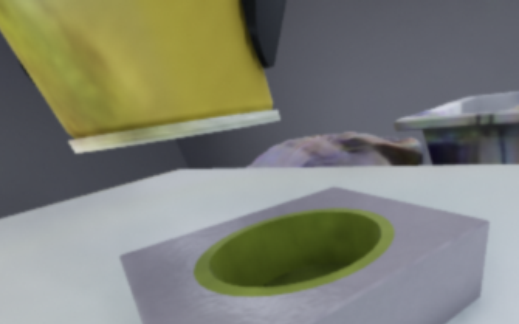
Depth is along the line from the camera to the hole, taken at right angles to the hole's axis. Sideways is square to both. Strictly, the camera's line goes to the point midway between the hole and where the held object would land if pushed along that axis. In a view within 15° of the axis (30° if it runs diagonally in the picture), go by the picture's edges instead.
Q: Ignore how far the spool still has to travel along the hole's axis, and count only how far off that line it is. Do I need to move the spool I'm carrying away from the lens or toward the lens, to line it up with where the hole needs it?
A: I need to move it toward the lens.
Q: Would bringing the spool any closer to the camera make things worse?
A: No
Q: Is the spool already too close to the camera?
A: No
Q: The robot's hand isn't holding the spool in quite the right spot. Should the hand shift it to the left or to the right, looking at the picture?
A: It should shift it to the right.
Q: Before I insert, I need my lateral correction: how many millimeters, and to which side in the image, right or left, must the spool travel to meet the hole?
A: 14.3 mm, right
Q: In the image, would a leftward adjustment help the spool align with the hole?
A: No
